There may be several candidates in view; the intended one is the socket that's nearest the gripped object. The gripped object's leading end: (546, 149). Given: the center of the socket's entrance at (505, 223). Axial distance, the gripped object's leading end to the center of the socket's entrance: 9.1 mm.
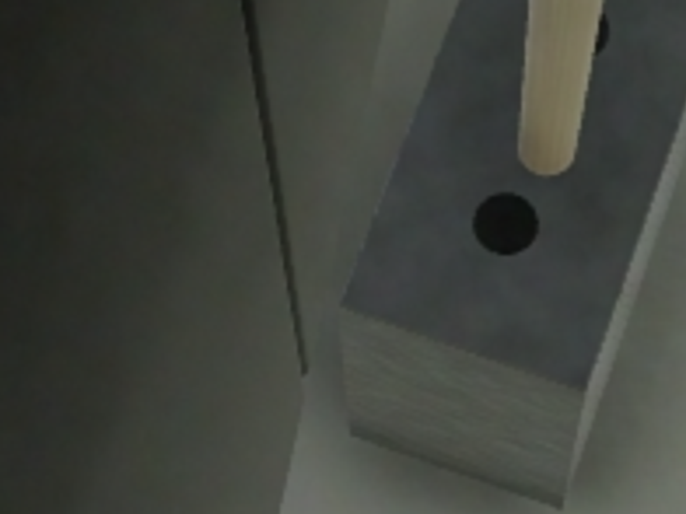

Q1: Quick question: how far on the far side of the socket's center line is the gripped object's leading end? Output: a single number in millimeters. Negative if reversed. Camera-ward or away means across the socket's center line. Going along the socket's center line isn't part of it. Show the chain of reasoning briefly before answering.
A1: Leading end at (546, 149), socket at (505, 223)
Gap along the axis ≈ 9.1 mm
Pushed straight in, it lands at (542, 184)
Its miss has a component of 42.6 px further from the camera
Scale that way ≈ 10.48 px/mm
Offset = 42.6 / 10.48 = 4.1 mm
Answer: 4.1
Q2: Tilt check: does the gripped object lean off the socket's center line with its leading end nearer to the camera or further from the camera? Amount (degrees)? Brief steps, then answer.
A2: If it were straight, the gripped object would be seen about 20° from end-on
It's seen about 15° from end-on
Its tail end leans 20 - 15 = 5° nearer to the camera, so its leading end points further from the camera
Answer: 5° further
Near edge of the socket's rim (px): (502, 255)
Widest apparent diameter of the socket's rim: 66 px
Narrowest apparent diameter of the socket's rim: 62 px
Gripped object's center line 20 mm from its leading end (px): (554, 87)
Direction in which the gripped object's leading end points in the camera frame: [-0.03, 0.30, 0.95]
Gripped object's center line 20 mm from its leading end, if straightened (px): (556, 63)
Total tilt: 6°
